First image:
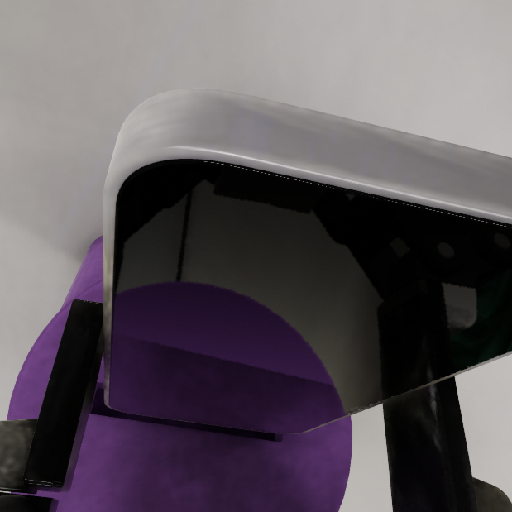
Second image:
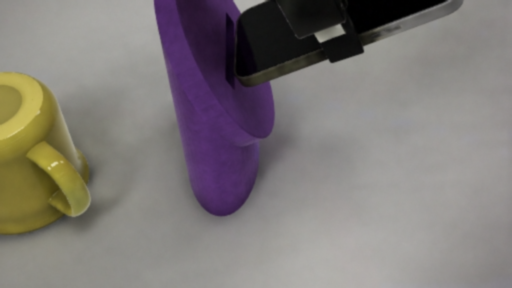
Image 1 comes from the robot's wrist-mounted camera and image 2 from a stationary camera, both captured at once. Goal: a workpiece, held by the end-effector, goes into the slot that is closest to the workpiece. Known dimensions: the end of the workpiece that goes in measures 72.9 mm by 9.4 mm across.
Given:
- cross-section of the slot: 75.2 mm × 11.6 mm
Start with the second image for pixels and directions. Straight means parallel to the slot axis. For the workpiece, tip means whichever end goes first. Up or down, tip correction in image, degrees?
Down 4°
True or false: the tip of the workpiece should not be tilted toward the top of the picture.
True
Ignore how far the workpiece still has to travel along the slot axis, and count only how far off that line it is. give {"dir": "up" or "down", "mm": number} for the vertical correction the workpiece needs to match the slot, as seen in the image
{"dir": "up", "mm": 3.2}
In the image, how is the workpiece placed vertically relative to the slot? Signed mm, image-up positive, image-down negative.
-3.2 mm
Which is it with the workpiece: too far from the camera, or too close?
Too close to the camera, 4.2 mm.
